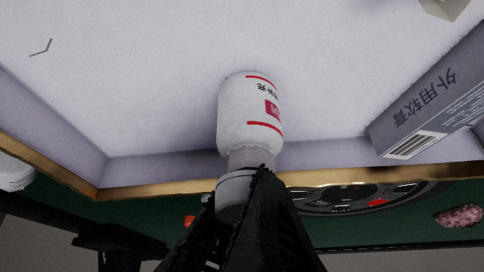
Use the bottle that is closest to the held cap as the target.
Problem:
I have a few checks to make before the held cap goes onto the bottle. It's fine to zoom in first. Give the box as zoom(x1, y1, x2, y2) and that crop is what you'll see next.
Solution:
zoom(200, 120, 320, 240)
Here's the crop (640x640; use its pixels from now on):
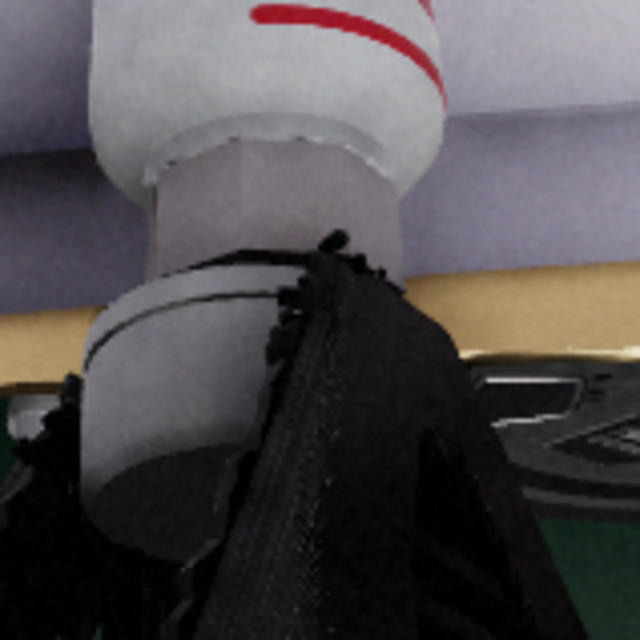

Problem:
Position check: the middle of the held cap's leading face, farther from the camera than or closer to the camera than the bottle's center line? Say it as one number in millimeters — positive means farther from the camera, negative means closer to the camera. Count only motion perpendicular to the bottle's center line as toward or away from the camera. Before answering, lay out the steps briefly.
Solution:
Leading end at [246, 348], bottle at [273, 307]
Gap along the axis ≈ 3.2 mm
Pushed straight on, it lands at [245, 316]
Its miss has a component of 7.9 px farther from the camera
Scale that way ≈ 4.49 px/mm
Offset = 7.9 / 4.49 = 1.8 mm
=> 1.8

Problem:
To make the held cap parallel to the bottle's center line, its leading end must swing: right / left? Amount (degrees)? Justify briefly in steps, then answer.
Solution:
Leading end at [246, 348]
10 mm back along its center line: [250, 451]
If it were straight, that would be at [248, 455]
The difference has a component of 1.6 px right
At about 11.42 px/mm, that's 1.6 / 11.42 = 0.1 mm
Its rear end leans asin(0.1 / 10) = 1° that way, so its leading end points left
=> Right, 1°

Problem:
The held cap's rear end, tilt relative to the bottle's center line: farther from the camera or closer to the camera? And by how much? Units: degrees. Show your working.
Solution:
If it were straight, the held cap would be seen about 67° from end-on
It's seen about 62° from end-on
Its rear end leans 67 - 62 = 5° closer to the camera, so its leading end points farther from the camera
=> Closer, 5°

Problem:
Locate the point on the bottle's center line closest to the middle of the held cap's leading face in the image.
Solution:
[274, 340]

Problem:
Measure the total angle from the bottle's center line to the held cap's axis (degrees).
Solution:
6°

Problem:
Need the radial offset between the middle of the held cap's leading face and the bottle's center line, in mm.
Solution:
3.2 mm
